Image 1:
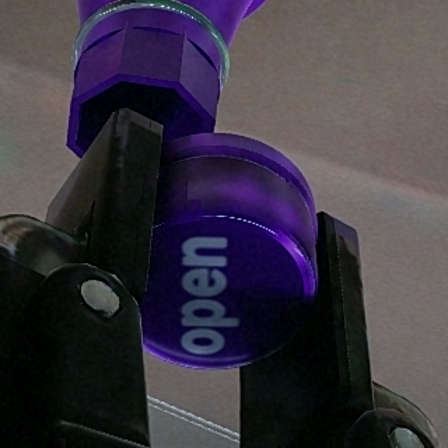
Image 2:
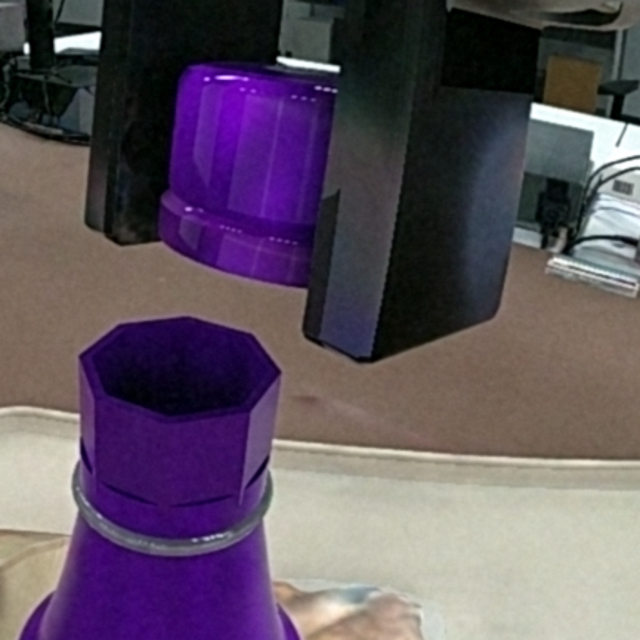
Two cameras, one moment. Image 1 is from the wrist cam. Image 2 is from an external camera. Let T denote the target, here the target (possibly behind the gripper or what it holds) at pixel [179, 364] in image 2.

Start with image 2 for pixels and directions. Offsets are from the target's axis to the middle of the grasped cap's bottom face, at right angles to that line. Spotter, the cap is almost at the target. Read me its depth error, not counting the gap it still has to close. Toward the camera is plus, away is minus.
+3.5 mm
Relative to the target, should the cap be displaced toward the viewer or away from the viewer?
Away from the viewer
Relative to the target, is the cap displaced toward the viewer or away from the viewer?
Toward the viewer
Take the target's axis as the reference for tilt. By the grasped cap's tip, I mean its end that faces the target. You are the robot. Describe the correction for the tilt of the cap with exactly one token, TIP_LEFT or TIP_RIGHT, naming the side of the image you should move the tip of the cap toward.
TIP_RIGHT
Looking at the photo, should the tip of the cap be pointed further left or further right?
It should be pointed further right.
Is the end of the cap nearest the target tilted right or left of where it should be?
left
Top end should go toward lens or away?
toward
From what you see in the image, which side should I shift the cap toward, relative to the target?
The left
